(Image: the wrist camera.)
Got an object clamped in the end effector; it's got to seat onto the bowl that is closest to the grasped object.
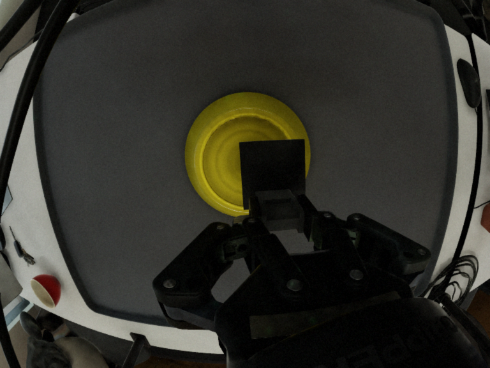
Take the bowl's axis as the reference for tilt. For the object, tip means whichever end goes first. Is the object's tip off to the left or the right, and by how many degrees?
The left, 2°
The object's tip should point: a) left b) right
b
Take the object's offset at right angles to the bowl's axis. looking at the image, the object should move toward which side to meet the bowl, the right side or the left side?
the left side
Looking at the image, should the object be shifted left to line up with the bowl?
Yes
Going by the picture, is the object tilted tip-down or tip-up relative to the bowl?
tip-up
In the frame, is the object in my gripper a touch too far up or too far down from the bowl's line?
down
